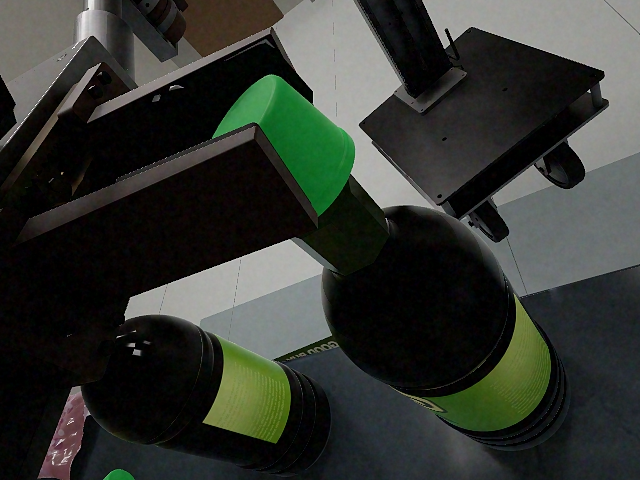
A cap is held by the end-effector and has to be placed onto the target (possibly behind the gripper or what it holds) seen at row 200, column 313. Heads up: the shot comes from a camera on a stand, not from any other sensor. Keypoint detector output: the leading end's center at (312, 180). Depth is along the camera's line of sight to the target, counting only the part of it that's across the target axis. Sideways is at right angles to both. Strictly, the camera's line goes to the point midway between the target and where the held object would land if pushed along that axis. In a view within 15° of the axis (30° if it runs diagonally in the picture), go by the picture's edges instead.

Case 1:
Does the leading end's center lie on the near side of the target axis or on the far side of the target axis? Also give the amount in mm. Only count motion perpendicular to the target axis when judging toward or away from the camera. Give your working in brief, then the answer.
Leading end at (312, 180), target at (313, 200)
Gap along the axis ≈ 4.1 mm
Pushed straight on, it lands at (321, 189)
Its miss has a component of 2.2 px to the far side
Scale that way ≈ 2.11 px/mm
Offset = 2.2 / 2.11 = 1.0 mm
So: Far side, 1.0 mm

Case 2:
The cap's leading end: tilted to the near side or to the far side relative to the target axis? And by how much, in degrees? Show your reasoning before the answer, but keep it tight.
Leading end at (312, 180)
20 mm back along its center line: (254, 135)
If it were straight, that would be at (263, 129)
The difference has a component of 3.1 px to the far side
At about 1.75 px/mm, that's 3.1 / 1.75 = 1.8 mm
Its rear end leans asin(1.8 / 20) = 5° that way, so its leading end points to the near side
So: Near side, 5 degrees
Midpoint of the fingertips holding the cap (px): (290, 124)
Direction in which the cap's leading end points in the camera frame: [0.69, 0.46, 0.56]
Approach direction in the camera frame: [0.57, 0.51, 0.64]
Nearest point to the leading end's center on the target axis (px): (304, 191)
